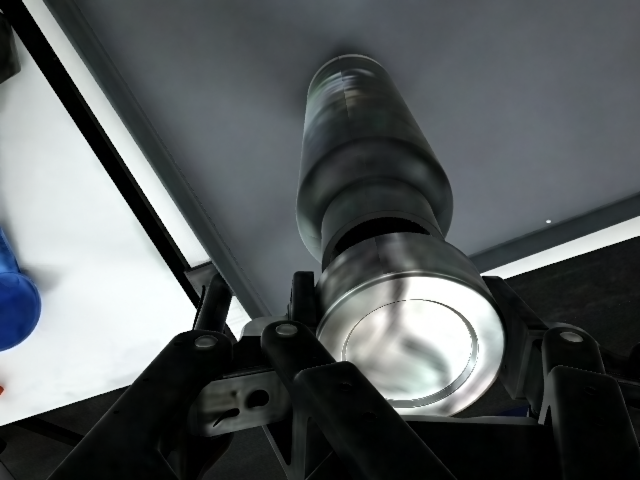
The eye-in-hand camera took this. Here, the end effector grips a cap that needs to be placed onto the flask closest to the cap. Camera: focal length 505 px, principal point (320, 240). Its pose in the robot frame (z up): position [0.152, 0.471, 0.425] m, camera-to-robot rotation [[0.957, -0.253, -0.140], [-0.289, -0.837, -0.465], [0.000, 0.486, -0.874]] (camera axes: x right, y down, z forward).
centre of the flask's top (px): (385, 267)
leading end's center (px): (397, 309)
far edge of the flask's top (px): (396, 317)
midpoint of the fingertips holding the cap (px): (392, 295)
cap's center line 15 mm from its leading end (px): (404, 338)
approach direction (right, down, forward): [0.00, -0.49, 0.87]
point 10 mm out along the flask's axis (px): (388, 282)
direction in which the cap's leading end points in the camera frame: [-0.02, -0.44, 0.90]
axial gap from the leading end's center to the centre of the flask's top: 29.8 mm
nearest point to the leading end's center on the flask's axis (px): (395, 316)
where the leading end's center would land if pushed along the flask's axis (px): (386, 261)
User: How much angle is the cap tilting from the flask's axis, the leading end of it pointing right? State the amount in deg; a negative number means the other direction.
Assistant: -2
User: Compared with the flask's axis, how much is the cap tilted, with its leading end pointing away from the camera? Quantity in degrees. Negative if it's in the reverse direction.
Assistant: 2
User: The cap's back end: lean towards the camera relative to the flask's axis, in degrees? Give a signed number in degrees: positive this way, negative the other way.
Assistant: 2
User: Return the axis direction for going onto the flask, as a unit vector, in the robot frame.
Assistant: [0.00, 0.00, -1.00]
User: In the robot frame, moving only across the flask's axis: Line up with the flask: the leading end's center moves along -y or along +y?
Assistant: -y
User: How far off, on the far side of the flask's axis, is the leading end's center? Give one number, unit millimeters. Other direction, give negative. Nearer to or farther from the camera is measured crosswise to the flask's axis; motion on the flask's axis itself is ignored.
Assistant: -2.5
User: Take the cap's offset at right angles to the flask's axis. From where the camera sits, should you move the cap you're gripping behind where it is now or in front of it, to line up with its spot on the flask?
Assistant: Behind
